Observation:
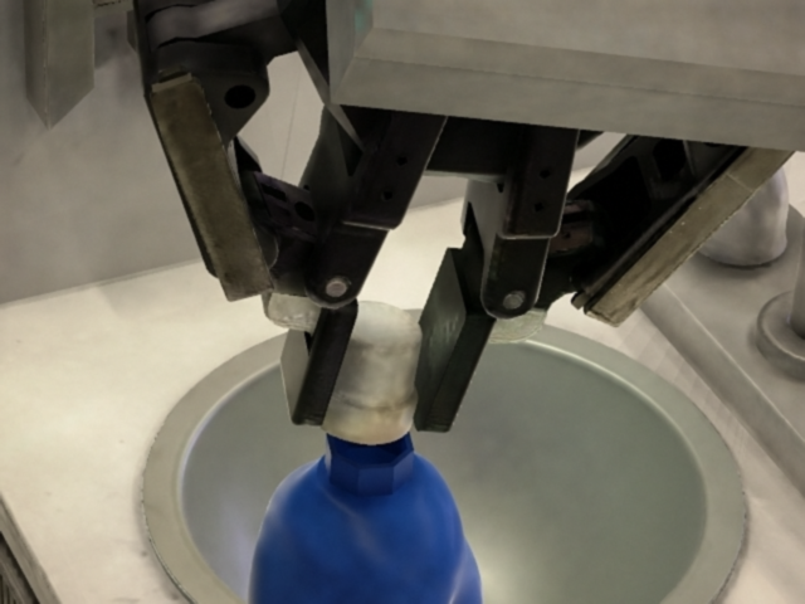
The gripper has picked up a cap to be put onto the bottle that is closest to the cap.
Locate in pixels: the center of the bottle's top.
[369, 441]
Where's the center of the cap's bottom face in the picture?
[356, 411]
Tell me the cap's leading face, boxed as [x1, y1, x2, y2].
[301, 377, 411, 446]
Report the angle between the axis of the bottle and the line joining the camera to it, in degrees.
51.2
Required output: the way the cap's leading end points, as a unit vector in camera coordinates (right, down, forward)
[-0.23, 0.81, 0.53]
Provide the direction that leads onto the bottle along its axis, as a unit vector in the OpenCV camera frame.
[-0.04, 0.81, 0.59]
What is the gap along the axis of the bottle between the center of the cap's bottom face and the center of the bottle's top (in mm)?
8
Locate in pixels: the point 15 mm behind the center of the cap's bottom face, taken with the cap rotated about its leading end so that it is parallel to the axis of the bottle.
[358, 357]
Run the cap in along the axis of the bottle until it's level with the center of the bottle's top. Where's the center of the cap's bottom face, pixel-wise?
[355, 440]
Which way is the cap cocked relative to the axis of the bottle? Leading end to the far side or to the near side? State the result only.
Near side
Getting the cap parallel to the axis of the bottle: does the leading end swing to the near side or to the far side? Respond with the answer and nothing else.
Far side
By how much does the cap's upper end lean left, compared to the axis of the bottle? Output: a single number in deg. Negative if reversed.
-10.9
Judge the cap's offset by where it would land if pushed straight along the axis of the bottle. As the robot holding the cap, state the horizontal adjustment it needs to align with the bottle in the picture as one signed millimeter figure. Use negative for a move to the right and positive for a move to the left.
-3 mm
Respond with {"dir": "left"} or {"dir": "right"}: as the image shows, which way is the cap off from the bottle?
{"dir": "left"}
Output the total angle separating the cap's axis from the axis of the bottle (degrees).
11.3
